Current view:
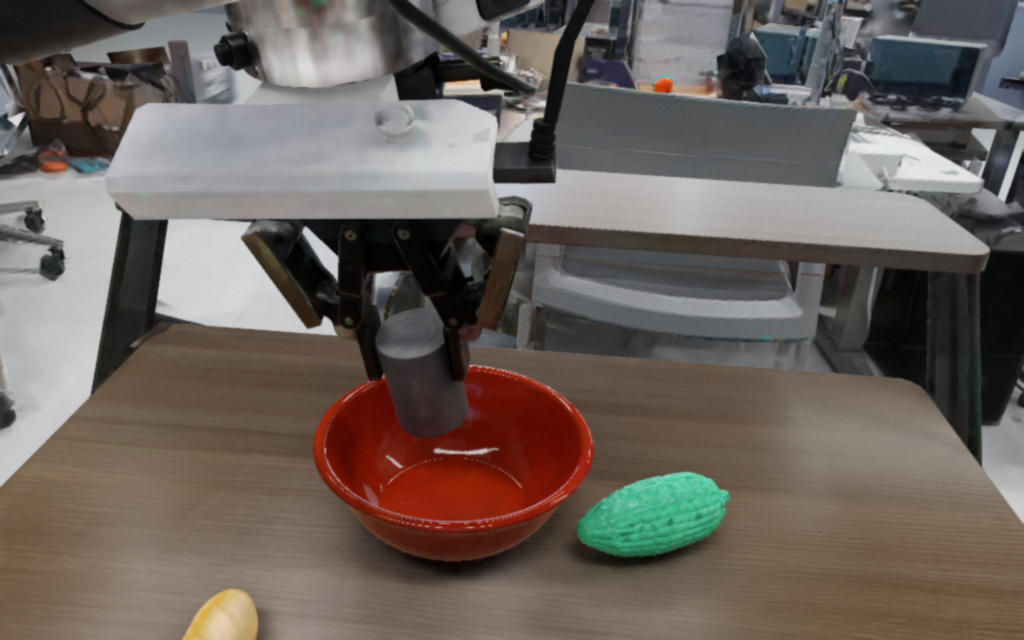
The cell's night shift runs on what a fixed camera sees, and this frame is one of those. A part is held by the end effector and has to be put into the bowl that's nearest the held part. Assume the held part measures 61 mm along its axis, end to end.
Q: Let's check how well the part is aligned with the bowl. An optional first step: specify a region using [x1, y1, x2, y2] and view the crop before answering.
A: [210, 100, 750, 640]
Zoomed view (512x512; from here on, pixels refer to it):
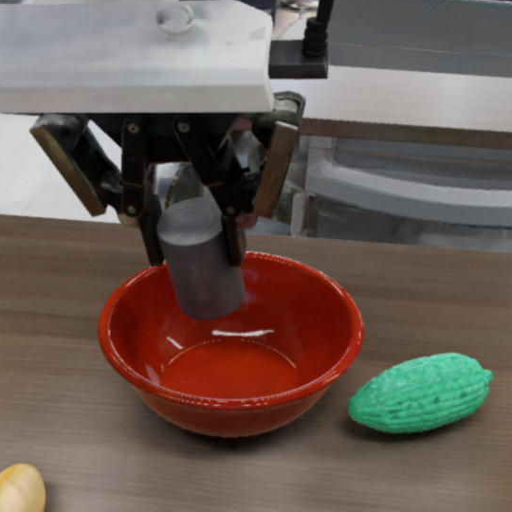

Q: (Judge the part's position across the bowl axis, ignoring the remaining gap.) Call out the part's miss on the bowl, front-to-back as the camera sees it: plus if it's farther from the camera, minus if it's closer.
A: +10.5 mm

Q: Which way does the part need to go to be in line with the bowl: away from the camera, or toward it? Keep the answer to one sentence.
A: It needs to go toward the camera.

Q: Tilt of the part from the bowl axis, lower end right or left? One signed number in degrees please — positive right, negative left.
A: +10

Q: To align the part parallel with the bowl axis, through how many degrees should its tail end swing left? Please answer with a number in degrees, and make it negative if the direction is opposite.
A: -10

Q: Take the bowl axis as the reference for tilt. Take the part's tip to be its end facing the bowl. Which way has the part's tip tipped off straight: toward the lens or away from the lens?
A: Away from the lens, by 10°.

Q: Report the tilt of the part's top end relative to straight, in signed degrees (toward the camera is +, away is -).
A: +10°

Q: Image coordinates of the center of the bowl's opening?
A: [232, 315]

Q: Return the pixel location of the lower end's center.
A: [211, 295]

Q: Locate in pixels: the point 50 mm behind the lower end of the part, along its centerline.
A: [196, 233]

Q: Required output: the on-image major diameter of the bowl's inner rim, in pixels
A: 247 px

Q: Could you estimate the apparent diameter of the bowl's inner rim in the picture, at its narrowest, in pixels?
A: 145 px

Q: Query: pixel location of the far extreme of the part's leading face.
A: [211, 272]

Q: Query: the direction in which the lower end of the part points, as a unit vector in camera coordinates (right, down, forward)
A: [0.12, 0.78, 0.61]

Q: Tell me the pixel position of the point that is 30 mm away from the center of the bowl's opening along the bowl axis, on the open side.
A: [233, 273]

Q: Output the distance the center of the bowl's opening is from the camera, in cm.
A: 47.0 cm

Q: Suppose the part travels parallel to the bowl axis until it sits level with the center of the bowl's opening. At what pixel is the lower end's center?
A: [211, 305]
